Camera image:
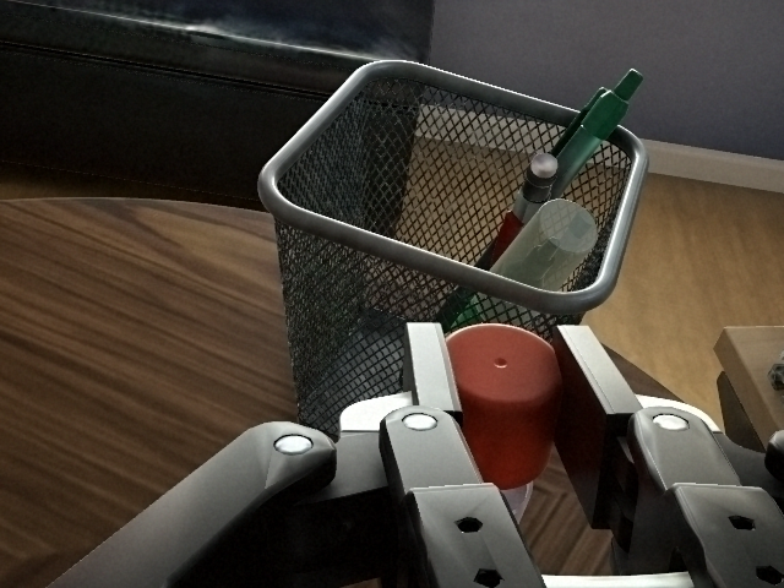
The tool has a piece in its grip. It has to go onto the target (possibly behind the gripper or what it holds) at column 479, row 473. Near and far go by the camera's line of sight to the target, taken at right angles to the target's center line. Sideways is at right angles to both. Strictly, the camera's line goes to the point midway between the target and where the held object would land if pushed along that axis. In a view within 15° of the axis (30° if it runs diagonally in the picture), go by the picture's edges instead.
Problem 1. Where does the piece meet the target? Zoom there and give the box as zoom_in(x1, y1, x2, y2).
zoom_in(360, 320, 600, 560)
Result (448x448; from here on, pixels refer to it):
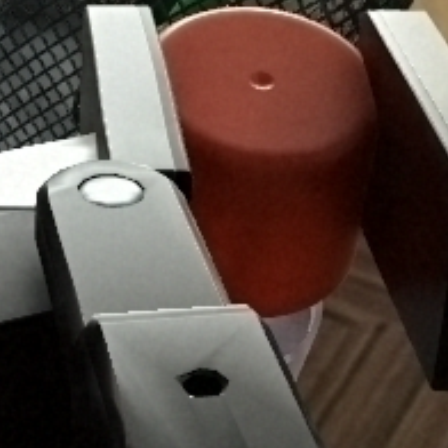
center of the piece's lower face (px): (236, 227)
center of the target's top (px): (223, 286)
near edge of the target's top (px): (194, 366)
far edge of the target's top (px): (249, 212)
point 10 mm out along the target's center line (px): (242, 232)
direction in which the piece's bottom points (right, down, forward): [-0.05, 0.80, 0.60]
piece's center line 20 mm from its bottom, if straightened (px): (279, 106)
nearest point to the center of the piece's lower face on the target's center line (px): (244, 228)
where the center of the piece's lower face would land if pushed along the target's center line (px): (216, 285)
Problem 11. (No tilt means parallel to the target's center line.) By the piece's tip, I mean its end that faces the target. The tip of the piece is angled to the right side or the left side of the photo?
It is angled to the right side.
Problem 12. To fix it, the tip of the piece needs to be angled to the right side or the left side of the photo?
It needs to be angled to the left side.
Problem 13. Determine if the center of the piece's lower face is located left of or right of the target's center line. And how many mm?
left, 0.8 mm
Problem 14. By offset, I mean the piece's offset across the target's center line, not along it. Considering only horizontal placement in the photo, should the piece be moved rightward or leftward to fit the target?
It should be moved rightward.
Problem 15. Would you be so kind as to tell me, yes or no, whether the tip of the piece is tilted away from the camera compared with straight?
No
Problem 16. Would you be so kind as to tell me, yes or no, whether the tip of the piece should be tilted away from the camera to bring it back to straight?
Yes
